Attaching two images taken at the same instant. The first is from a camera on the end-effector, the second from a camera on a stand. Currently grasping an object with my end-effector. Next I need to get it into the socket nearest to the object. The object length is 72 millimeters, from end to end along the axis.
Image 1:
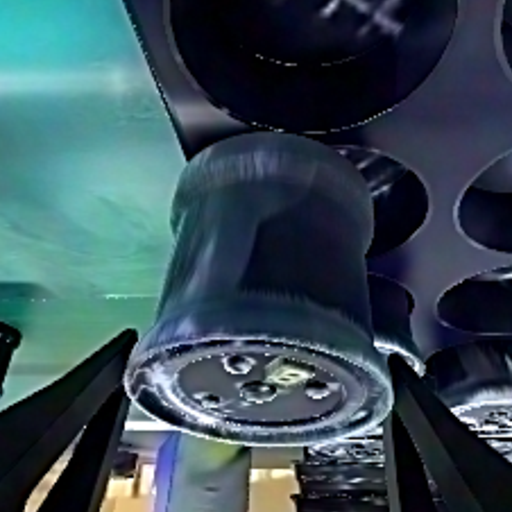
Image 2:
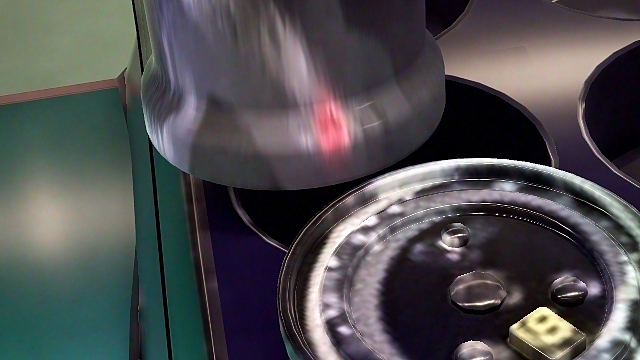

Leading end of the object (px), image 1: (272,209)
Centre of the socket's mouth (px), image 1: (330,213)
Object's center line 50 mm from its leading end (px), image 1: (263,330)
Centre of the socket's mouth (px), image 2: (391,163)
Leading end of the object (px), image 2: (295,110)
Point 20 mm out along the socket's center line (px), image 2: (388,93)
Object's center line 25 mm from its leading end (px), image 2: (286,15)
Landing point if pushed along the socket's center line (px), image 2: (298,137)
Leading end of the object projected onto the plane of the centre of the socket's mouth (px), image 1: (273,192)

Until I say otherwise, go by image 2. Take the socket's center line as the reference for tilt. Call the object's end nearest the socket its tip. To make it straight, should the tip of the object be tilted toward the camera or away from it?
The tip should be tilted 5° away from the camera.

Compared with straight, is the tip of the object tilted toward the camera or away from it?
The tip is tilted 5° toward the camera.

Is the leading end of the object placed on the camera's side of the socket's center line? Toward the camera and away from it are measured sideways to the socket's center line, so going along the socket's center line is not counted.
No

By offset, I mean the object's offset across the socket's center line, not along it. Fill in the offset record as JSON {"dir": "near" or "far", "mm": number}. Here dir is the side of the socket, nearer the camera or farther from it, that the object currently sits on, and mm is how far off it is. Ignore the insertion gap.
{"dir": "far", "mm": 12.4}

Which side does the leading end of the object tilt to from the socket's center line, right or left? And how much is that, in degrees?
0 degrees

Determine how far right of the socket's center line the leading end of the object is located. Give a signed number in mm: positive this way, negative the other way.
-21.5

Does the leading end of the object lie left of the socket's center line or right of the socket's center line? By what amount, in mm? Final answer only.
Left, 21.5 mm

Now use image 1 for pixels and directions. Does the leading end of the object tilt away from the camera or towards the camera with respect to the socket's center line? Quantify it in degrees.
Away, 5 degrees

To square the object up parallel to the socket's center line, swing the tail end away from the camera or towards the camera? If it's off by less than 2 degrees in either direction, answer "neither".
Away
